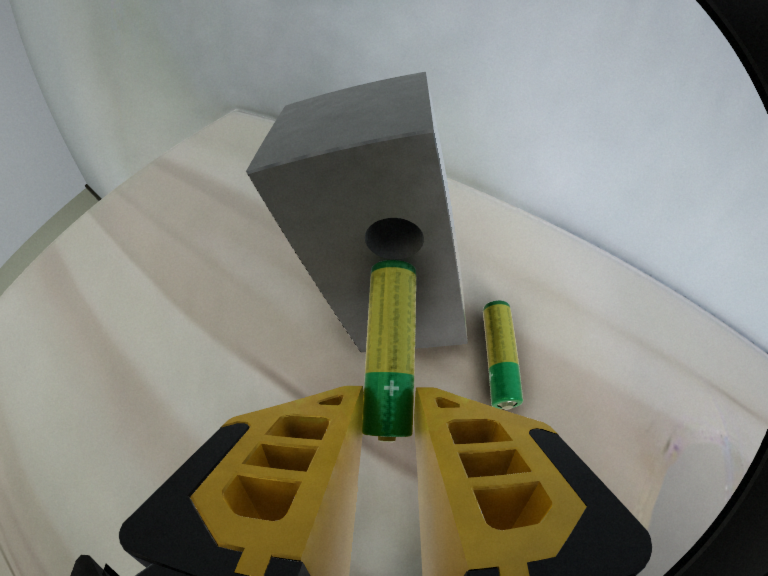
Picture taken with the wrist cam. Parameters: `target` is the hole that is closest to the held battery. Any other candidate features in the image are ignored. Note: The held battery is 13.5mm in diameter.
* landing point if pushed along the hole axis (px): [394, 261]
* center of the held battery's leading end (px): [393, 267]
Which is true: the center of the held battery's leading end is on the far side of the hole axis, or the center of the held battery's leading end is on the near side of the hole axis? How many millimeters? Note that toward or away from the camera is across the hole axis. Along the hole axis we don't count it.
9.4 mm to the far side
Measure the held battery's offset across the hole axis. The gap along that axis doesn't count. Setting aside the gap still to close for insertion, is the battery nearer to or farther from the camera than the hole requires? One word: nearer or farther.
farther
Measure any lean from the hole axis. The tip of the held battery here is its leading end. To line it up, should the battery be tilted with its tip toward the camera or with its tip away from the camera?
Tilt it 16° with its tip away from the camera.
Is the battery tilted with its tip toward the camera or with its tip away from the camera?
It's tilted 16° with its tip toward the camera.
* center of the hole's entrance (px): [394, 239]
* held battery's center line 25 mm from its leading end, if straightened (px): [390, 340]
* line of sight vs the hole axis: 46 degrees
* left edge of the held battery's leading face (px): [371, 266]
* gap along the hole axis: 2.3 mm
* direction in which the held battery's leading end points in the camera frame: [0.04, -0.93, 0.36]
